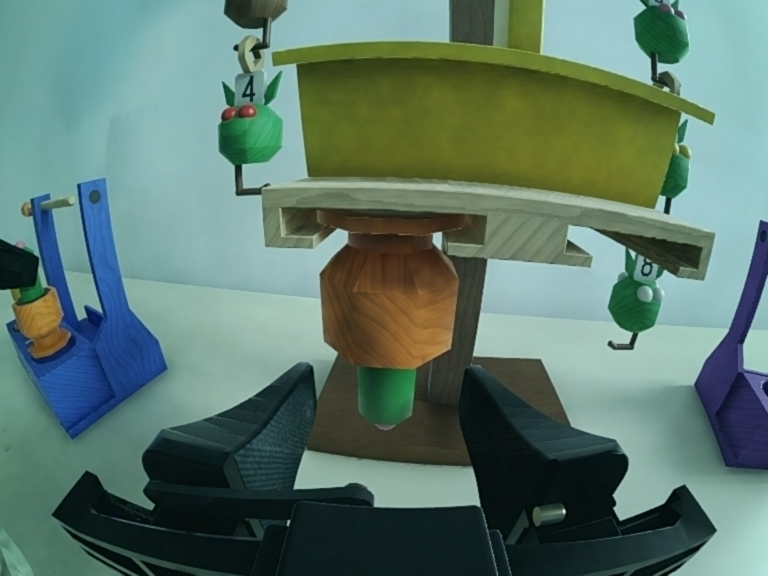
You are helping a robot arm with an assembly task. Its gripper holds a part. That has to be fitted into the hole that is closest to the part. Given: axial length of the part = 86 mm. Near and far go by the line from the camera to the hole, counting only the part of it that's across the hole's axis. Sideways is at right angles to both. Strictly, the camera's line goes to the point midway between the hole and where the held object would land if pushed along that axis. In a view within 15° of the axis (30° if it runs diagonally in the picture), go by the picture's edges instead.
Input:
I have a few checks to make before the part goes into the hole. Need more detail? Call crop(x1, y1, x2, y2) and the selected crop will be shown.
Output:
crop(0, 230, 200, 430)
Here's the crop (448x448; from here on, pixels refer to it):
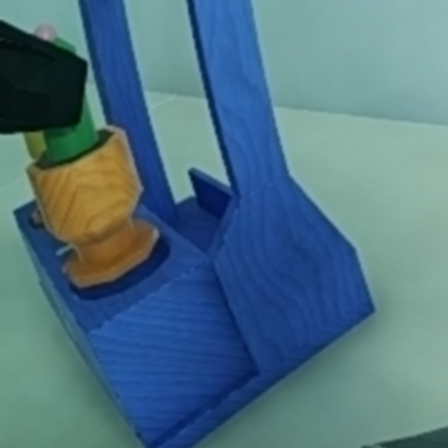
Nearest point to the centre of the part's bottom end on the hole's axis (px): (116, 256)
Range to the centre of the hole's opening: 31.6 cm
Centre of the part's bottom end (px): (112, 256)
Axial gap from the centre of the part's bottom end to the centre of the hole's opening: 3.2 mm
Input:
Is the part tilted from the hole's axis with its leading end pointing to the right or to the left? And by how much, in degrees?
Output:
0°
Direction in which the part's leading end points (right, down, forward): [-0.02, 0.92, 0.38]
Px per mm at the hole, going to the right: 2.4
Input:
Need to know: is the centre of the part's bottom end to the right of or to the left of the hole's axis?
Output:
Left
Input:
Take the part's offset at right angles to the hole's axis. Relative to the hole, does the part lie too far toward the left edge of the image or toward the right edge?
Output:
It lies too far toward the left edge.
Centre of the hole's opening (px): (120, 264)
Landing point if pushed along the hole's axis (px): (115, 264)
